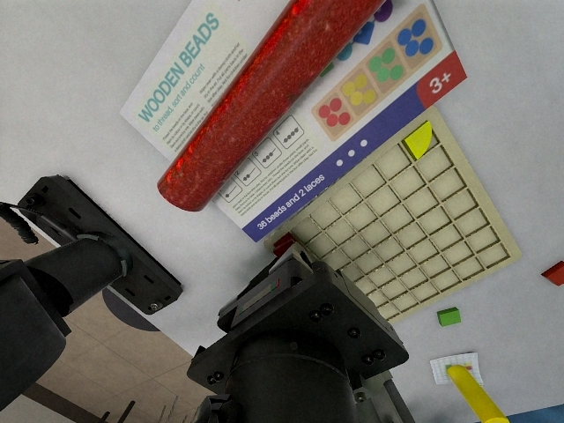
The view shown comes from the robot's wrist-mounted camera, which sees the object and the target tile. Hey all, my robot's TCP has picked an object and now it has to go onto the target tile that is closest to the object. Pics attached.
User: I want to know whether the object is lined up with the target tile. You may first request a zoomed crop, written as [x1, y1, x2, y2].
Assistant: [230, 210, 330, 310]
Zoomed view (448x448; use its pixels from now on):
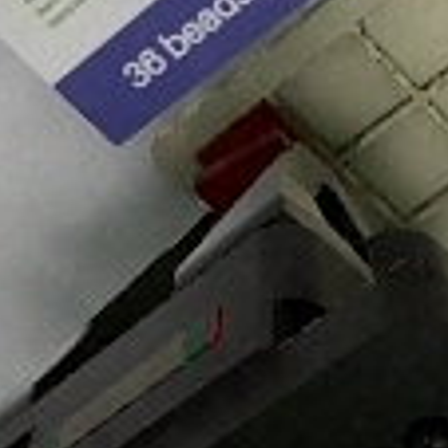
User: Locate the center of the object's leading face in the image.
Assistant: [265, 186]
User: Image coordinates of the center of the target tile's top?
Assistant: [261, 163]
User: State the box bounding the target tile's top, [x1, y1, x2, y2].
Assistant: [194, 103, 328, 219]
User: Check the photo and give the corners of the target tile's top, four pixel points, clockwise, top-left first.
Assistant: [194, 161], [262, 103], [328, 165], [259, 219]
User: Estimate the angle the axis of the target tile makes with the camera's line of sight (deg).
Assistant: 31°
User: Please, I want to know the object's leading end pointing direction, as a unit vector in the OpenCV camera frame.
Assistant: [0.04, -0.36, 0.93]
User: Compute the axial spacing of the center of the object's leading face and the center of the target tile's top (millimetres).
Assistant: 17.5 mm
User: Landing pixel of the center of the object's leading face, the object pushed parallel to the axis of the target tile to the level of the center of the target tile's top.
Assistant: [265, 150]
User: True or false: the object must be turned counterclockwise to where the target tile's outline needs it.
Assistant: True
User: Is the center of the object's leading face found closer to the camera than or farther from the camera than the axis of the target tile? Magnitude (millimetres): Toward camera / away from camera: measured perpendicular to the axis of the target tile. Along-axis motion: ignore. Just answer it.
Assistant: closer, 4.0 mm
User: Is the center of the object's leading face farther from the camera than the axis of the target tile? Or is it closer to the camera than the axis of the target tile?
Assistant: closer
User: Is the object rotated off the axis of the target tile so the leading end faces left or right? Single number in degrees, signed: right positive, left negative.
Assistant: 0
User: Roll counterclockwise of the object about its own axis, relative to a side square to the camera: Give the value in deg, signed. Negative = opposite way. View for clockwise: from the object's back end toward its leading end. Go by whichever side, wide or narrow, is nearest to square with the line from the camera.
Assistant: 35
